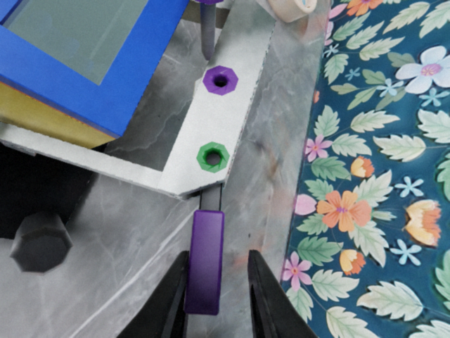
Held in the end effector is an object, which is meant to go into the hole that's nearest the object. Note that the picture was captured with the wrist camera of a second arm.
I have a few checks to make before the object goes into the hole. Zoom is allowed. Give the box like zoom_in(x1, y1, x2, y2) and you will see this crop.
zoom_in(150, 0, 290, 140)
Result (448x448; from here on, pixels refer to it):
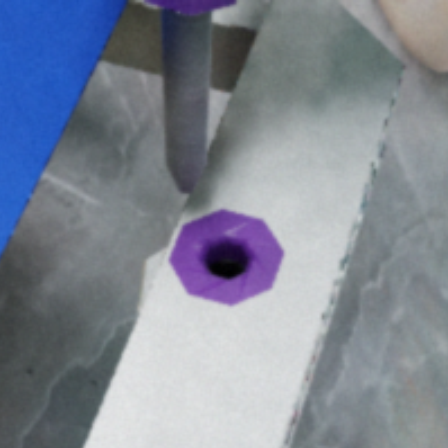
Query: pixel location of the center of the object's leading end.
[185, 188]
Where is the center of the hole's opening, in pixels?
[226, 256]
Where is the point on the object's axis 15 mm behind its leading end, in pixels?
[186, 91]
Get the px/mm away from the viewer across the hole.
5.3
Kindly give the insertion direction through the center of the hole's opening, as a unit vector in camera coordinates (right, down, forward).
[-0.01, 0.29, 0.96]
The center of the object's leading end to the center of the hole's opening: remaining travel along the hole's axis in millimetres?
6 mm
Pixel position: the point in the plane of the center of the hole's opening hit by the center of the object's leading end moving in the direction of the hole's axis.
[188, 219]
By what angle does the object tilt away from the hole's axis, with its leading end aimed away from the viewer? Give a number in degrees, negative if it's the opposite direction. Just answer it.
-4
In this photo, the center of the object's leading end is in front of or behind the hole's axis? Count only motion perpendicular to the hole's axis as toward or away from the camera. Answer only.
behind
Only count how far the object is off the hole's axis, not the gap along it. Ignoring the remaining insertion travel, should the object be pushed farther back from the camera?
No.
